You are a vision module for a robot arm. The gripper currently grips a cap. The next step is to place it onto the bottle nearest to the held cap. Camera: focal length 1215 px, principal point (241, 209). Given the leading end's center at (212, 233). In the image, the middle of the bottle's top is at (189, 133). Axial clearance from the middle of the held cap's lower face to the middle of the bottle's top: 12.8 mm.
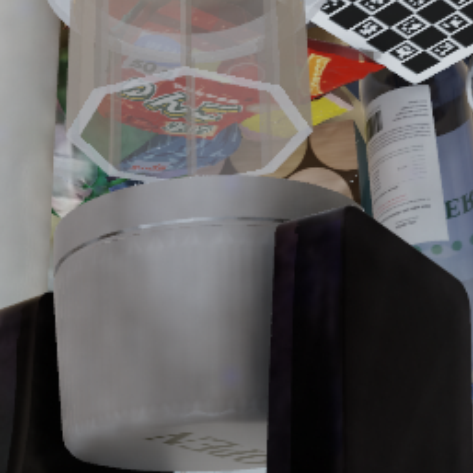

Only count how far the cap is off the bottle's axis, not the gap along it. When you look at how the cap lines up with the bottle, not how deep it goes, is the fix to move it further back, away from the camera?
Yes
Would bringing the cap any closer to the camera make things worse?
Yes
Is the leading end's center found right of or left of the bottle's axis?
right
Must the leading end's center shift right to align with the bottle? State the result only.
no
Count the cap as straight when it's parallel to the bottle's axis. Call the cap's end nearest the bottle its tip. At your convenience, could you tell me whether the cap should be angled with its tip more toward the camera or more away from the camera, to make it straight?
Away
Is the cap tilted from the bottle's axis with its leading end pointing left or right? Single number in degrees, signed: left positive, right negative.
1.3
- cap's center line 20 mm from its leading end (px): (221, 436)
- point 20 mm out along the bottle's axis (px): (192, 311)
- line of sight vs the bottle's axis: 60.4 degrees
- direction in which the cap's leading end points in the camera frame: [-0.05, -0.94, 0.34]
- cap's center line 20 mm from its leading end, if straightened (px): (216, 432)
